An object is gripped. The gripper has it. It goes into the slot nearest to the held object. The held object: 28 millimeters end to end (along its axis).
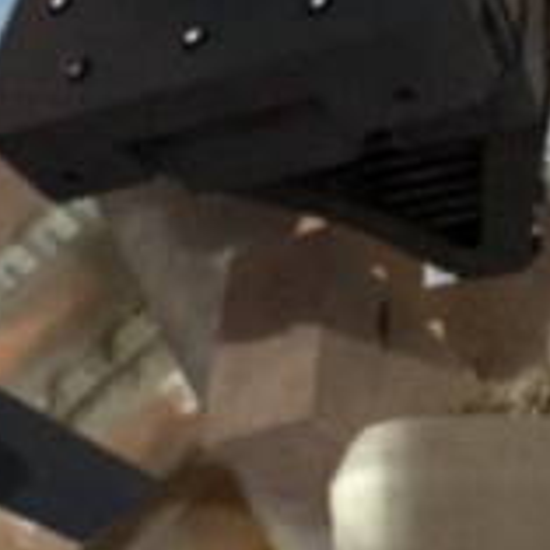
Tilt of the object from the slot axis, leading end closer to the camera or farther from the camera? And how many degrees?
0 degrees
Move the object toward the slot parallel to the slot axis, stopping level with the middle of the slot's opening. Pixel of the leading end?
(376, 286)
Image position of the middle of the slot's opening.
(382, 322)
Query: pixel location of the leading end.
(425, 271)
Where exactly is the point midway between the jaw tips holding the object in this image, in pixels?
(498, 248)
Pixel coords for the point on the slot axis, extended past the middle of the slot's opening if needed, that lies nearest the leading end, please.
(431, 308)
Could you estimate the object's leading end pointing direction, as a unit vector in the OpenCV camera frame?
[-0.90, 0.23, 0.36]
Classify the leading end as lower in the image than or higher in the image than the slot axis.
Higher
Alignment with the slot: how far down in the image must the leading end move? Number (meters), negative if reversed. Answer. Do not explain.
0.008
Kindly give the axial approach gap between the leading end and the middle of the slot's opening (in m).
0.012 m
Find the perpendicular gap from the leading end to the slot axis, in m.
0.009 m
